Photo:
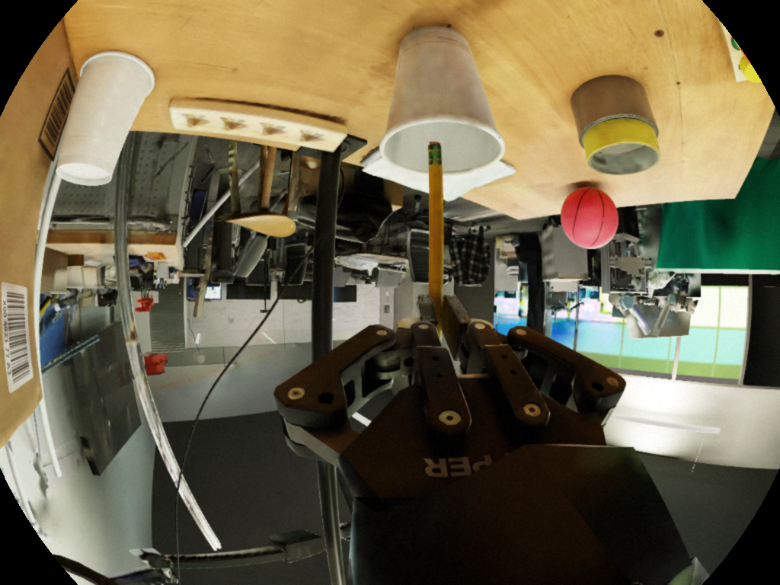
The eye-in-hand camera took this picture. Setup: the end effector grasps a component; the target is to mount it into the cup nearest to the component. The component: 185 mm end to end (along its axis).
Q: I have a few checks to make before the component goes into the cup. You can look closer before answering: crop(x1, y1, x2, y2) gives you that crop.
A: crop(290, 0, 540, 250)
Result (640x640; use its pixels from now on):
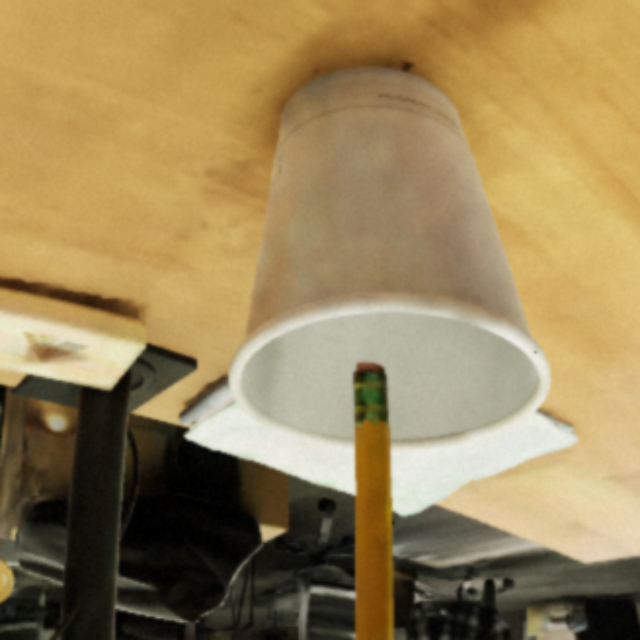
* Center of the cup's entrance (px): [389, 392]
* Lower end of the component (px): [369, 363]
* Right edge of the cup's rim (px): [538, 395]
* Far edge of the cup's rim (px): [390, 448]
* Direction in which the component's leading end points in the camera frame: [0.02, -1.00, 0.01]
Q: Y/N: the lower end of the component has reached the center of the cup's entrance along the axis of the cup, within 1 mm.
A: Yes
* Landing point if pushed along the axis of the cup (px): [369, 363]
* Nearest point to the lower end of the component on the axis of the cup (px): [389, 392]
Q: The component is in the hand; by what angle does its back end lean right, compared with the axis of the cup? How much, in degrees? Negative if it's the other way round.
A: 0
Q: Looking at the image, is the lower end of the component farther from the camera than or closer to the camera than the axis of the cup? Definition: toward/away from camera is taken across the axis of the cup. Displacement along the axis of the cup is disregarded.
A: Closer
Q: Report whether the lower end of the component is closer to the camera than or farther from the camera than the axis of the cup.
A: Closer
